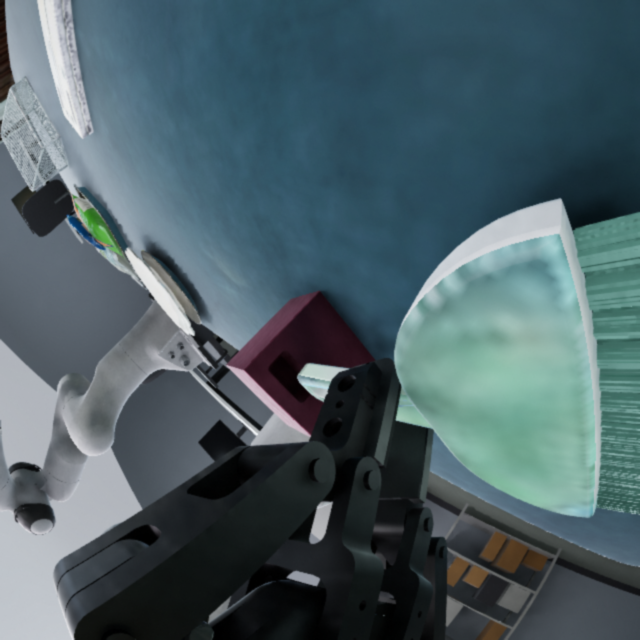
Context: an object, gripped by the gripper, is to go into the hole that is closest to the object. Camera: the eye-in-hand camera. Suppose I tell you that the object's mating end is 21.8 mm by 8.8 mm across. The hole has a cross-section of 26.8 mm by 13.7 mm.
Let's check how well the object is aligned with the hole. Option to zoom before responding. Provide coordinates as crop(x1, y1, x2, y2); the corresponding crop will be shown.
crop(210, 300, 450, 540)
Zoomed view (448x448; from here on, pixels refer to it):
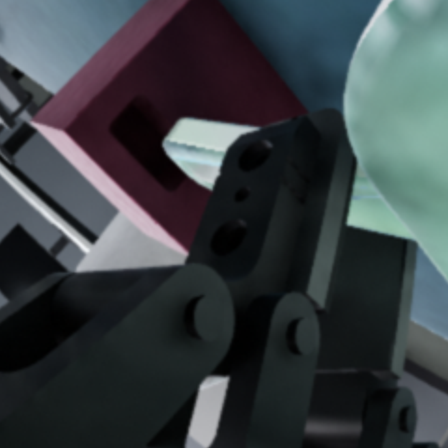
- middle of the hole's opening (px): [155, 144]
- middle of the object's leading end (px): [185, 152]
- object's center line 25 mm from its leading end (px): [245, 165]
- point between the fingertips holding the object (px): [332, 202]
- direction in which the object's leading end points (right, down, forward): [-0.59, 0.03, 0.81]
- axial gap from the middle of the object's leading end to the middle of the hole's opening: 5.2 mm
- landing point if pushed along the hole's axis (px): [176, 150]
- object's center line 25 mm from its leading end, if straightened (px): [235, 163]
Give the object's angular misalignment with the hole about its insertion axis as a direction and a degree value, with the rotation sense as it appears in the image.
anticlockwise 3 deg
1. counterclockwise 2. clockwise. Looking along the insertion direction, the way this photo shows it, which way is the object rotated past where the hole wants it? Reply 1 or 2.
1
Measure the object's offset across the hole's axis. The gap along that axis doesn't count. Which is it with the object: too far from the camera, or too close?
Too far from the camera, 6.5 mm.
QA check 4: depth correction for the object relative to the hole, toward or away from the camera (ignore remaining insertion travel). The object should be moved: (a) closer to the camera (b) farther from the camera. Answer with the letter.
a
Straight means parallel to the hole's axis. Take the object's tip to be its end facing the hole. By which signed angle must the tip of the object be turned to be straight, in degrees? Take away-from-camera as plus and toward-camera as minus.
+7°
